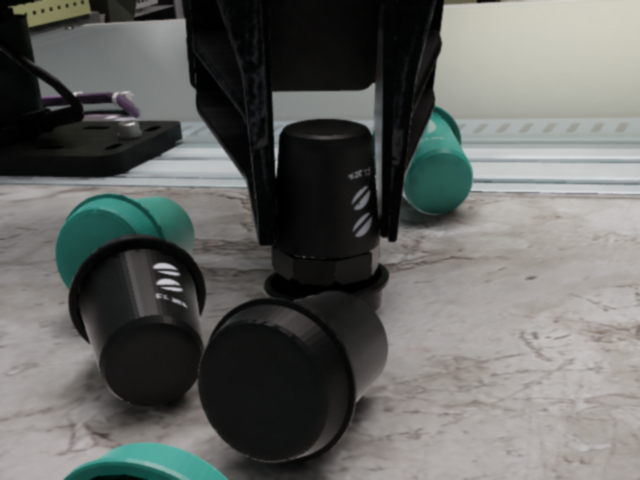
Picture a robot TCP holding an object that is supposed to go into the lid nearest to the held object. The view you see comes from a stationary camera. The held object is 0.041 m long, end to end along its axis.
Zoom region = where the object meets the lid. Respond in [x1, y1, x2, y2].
[190, 60, 430, 300]
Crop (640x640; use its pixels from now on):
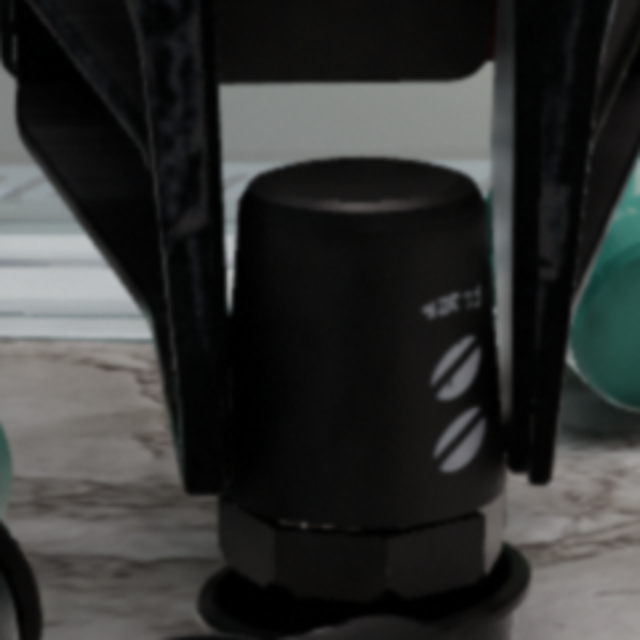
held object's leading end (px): [363, 551]
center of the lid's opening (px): [362, 579]
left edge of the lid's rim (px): [213, 595]
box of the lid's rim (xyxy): [214, 528, 510, 636]
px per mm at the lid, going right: 9.3
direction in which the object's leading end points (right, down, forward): [0.01, 0.94, 0.33]
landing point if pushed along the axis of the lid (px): [366, 578]
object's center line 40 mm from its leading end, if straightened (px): [324, 189]
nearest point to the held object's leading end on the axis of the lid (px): [359, 552]
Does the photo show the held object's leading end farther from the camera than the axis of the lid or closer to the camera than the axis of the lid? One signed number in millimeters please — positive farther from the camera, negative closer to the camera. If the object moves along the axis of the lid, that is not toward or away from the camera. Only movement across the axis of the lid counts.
+0.1
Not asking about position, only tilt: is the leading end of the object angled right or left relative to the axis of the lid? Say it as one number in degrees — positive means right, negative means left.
-5
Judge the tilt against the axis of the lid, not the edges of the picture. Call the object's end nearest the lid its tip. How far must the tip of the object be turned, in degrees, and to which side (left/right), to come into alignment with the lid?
5 degrees, right
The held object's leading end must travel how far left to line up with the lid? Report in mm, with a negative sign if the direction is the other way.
+0.4
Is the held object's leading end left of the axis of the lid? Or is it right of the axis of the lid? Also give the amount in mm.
right, 0.4 mm
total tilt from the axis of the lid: 6°
